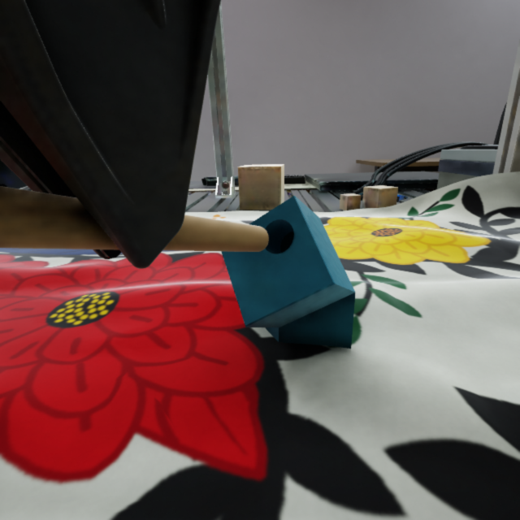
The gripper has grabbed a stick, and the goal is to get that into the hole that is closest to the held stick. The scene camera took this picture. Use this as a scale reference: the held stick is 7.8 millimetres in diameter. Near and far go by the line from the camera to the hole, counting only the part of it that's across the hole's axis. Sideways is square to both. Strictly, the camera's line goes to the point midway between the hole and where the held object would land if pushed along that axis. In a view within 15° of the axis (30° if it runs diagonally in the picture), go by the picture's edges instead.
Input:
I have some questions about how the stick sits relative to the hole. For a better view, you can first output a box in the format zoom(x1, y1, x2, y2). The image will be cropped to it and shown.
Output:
zoom(190, 180, 330, 320)
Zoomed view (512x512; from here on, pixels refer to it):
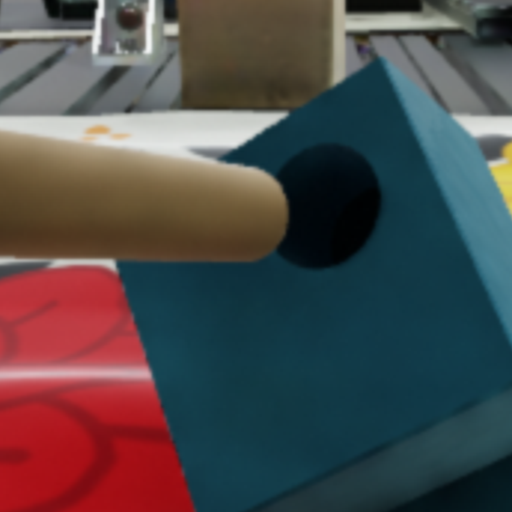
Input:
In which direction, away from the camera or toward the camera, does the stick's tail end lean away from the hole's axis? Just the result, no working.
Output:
Toward
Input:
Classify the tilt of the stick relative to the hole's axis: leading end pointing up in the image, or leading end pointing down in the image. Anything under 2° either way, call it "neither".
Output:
Up
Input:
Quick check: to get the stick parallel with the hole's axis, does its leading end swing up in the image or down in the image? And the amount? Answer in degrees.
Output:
Down, 10.2°
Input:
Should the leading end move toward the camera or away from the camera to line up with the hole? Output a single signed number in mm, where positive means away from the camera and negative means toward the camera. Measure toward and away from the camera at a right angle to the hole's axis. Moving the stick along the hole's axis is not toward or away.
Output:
3
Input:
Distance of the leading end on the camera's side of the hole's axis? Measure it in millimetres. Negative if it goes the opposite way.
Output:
3
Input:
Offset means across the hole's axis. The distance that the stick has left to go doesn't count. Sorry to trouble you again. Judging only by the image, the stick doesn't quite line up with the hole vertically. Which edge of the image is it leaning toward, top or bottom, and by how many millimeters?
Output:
Bottom, 4 mm
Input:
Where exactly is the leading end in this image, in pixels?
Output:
(250, 215)
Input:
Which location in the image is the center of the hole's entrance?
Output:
(320, 206)
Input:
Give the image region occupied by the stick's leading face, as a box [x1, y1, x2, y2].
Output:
[210, 168, 291, 262]
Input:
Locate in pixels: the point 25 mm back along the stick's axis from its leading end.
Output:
(55, 198)
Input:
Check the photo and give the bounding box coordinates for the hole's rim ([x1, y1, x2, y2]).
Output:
[263, 143, 381, 269]
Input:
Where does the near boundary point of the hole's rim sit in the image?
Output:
(372, 232)
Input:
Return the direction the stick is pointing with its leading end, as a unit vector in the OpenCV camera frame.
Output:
[0.50, -0.01, 0.87]
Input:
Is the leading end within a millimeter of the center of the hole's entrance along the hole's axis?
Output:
No
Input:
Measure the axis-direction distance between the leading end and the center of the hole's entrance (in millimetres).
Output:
15 mm
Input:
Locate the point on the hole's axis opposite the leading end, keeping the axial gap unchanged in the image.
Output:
(240, 161)
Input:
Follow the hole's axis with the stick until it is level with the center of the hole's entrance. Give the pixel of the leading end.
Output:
(330, 254)
